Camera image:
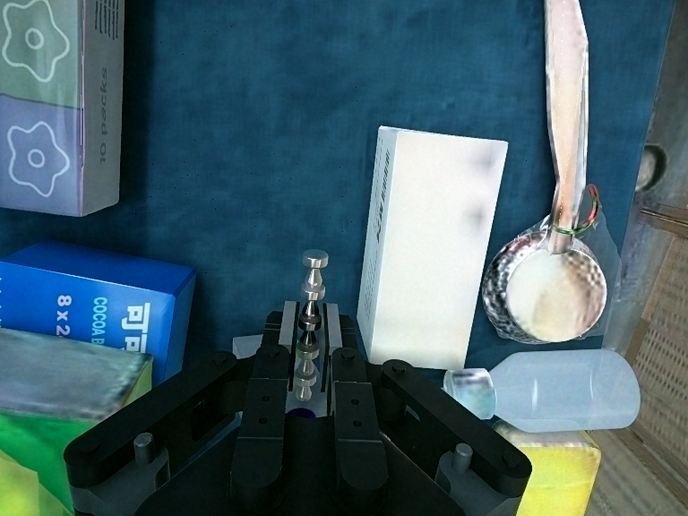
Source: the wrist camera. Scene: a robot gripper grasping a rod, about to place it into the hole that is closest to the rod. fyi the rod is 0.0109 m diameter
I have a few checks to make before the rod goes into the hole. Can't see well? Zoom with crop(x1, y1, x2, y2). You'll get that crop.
crop(220, 320, 380, 480)
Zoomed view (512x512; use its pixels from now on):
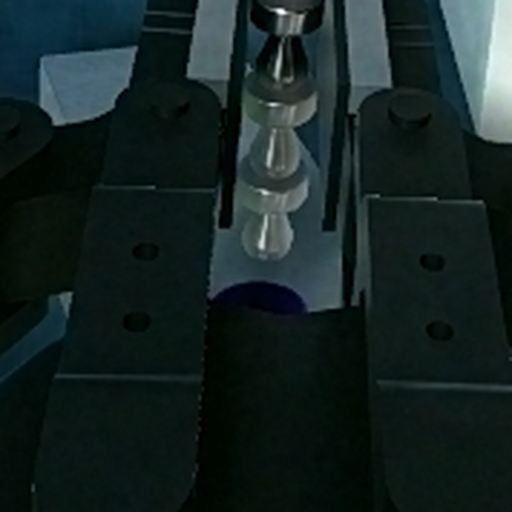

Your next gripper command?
Tilt the rod's tail end 8° away from the camera, pivoting on its leading end. Shift the rod 3.7 mm toward the camera. Then slide it straight in.

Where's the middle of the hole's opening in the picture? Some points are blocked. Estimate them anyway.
[258, 310]

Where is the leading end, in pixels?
[266, 249]

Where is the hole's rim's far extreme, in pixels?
[260, 283]

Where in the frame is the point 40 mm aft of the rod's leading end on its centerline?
[285, 32]

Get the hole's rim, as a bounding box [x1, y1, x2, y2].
[213, 283, 303, 338]

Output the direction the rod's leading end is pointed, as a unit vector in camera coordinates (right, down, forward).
[-0.10, 0.91, 0.40]

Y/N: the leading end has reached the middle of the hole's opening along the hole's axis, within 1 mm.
No

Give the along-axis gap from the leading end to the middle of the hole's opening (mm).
8.4 mm

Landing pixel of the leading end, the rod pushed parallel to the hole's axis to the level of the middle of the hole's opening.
[263, 295]

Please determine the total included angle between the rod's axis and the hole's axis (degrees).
8°
